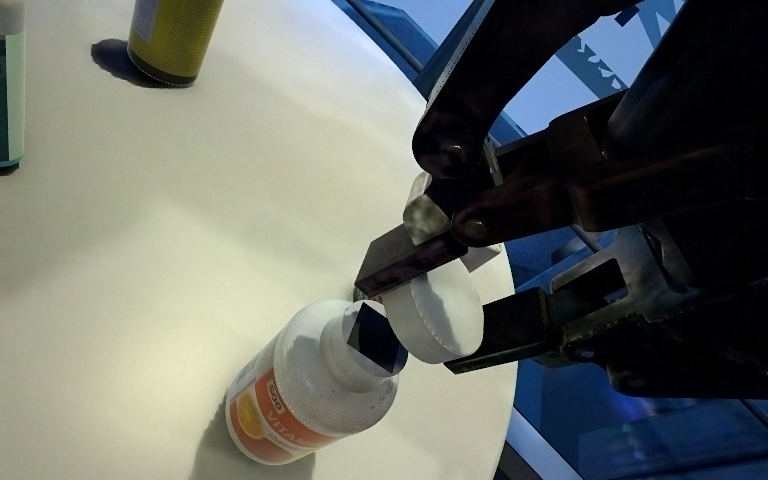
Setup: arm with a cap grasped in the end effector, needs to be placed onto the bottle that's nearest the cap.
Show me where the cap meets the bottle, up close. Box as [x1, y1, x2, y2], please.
[320, 230, 520, 430]
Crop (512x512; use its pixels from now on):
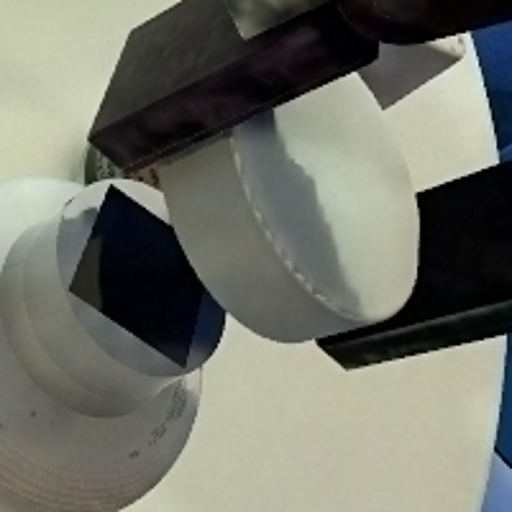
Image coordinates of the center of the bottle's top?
(146, 272)
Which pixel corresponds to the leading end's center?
(261, 192)
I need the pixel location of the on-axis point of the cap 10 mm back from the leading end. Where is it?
(321, 168)
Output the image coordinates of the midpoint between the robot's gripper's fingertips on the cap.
(231, 207)
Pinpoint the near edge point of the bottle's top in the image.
(77, 320)
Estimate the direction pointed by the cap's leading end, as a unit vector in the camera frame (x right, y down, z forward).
[-0.70, 0.41, 0.58]
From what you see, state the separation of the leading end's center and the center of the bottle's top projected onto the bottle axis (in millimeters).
25 mm
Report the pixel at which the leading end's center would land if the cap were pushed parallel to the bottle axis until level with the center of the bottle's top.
(153, 267)
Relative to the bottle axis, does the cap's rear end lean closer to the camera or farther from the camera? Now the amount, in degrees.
Farther, 2°
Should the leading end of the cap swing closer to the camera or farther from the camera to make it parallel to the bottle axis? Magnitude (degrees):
Farther, 2°
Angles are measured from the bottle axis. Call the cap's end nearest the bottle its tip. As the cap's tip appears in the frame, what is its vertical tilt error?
Tip tilted up
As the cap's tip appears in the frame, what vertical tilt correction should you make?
Tip tilted down
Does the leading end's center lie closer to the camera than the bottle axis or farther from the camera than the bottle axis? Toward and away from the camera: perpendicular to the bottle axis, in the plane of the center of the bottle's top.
Farther
